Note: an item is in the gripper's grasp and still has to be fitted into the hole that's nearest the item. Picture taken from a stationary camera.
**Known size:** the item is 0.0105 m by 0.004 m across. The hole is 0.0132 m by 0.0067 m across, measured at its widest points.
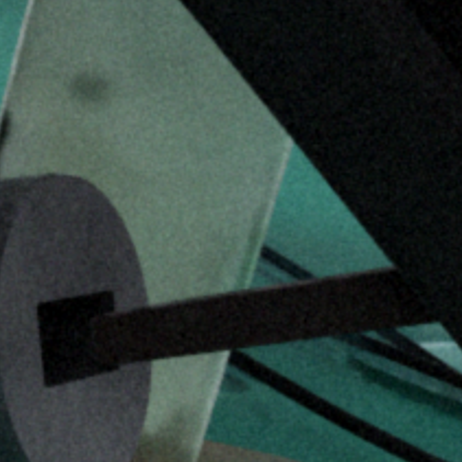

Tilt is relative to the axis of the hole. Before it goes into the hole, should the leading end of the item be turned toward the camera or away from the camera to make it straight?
toward
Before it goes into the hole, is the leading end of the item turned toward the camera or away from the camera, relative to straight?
away
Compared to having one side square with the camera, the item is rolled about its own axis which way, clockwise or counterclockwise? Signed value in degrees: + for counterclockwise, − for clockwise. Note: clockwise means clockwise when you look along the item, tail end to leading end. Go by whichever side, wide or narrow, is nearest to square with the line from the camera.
3
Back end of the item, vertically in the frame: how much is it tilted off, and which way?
4°, up
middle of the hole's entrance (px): (80, 337)
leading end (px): (124, 335)
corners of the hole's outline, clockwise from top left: (36, 303), (113, 289), (120, 369), (44, 388)
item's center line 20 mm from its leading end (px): (340, 303)
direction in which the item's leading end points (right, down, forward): [-0.73, 0.09, 0.68]
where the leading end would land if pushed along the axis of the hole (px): (82, 337)
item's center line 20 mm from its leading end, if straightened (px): (364, 319)
